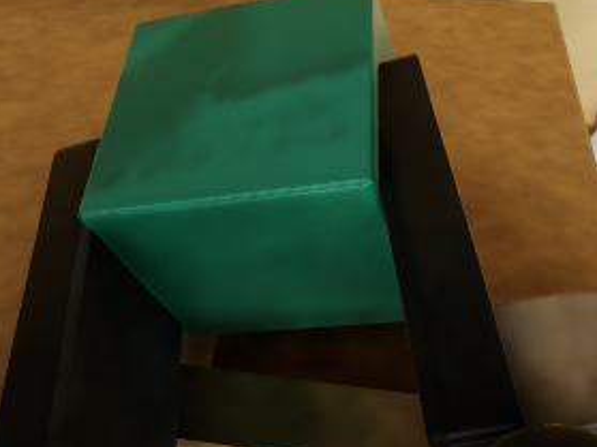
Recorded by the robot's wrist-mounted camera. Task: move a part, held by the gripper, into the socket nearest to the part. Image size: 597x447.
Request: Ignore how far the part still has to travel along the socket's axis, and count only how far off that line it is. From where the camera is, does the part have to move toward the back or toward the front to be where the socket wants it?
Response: front

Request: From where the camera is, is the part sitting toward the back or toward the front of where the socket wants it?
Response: back

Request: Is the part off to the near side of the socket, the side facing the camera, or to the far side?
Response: far

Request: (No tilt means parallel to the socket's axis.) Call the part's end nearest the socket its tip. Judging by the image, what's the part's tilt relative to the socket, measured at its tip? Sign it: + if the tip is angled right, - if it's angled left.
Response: 16°

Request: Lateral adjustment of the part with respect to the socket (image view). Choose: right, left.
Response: Right

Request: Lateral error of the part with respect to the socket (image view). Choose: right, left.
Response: Left

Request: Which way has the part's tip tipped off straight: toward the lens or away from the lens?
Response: Away from the lens, by 13°.

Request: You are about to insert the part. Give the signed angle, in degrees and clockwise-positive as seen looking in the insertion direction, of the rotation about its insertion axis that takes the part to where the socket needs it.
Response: +3°

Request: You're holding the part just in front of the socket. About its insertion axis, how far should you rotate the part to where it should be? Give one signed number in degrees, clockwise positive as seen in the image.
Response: +3°

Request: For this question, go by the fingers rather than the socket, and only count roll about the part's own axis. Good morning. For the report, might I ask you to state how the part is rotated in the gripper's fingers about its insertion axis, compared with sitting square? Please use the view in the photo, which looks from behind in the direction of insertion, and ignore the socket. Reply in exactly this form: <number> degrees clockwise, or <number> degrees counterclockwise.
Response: 8 degrees clockwise
